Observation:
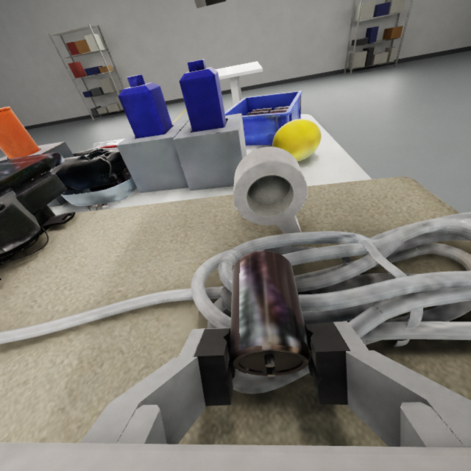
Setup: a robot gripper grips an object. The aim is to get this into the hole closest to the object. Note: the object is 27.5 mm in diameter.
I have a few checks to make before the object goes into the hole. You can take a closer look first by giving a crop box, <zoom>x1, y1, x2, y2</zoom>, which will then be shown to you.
<zoom>120, 90, 400, 370</zoom>
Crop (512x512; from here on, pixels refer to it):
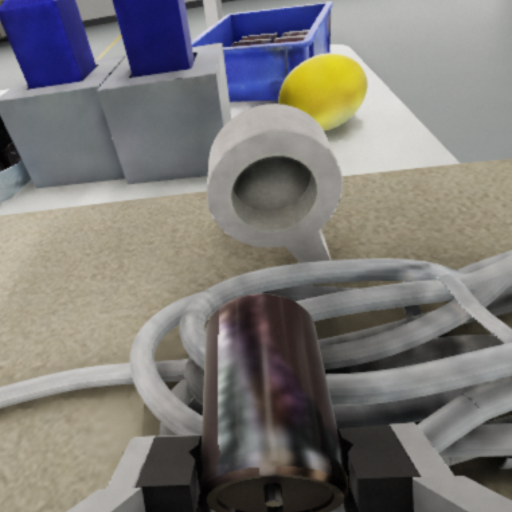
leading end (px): [259, 326]
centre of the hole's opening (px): [273, 195]
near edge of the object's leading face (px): [253, 290]
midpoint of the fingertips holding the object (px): [271, 456]
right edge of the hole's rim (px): [317, 189]
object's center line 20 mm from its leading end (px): [265, 397]
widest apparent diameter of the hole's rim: 86 px
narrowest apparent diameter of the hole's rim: 73 px
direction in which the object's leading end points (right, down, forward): [0.02, -0.67, 0.74]
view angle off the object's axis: 51°

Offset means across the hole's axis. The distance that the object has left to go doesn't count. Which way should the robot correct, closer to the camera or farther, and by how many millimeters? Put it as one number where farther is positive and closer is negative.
-2.5 mm

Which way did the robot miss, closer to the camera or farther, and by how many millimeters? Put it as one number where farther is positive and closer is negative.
+2.5 mm
